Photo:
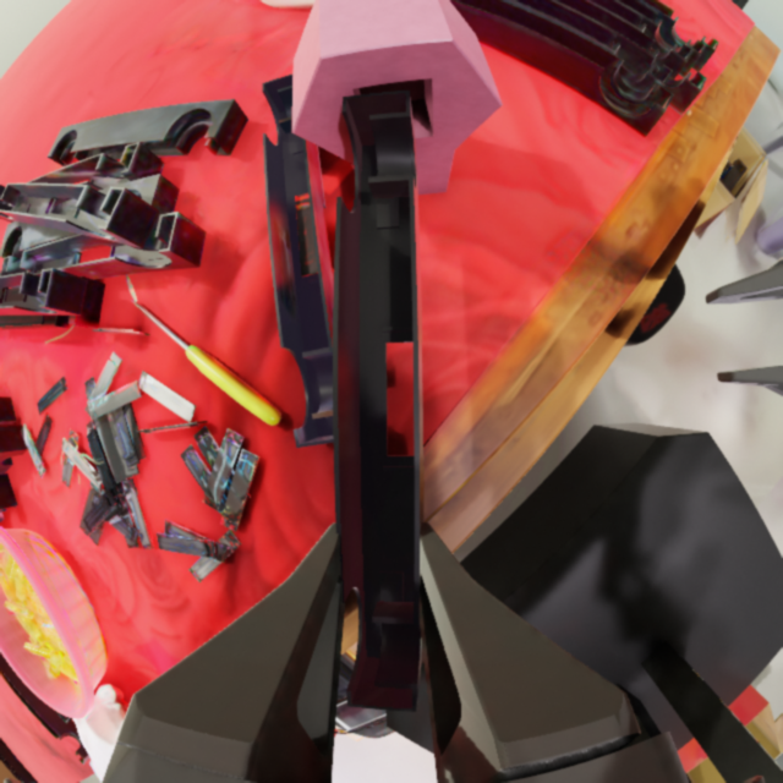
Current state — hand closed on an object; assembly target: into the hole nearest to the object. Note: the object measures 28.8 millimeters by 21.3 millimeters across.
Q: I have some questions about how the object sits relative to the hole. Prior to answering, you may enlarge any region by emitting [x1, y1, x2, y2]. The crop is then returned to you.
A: [120, 0, 560, 440]
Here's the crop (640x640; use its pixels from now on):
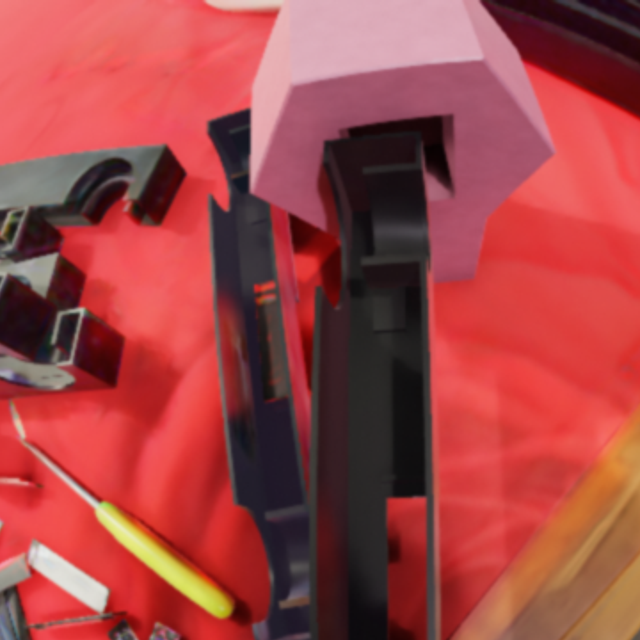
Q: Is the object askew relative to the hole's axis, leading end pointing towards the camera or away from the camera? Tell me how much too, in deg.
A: away, 1.2°
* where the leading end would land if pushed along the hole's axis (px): [379, 166]
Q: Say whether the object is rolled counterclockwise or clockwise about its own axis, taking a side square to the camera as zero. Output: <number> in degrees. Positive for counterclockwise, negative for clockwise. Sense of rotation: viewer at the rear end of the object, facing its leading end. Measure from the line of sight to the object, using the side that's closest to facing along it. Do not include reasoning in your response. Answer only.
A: 7.9
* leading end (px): [381, 174]
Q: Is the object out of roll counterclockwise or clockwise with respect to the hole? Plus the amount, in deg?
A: counterclockwise, 0.9°
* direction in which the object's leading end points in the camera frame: [-0.01, -1.00, 0.03]
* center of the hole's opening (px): [402, 165]
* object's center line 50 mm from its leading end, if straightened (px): [405, 353]
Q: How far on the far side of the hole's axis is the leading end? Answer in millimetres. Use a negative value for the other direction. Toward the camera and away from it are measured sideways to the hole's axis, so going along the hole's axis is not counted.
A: -1
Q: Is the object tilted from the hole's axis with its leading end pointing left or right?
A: right
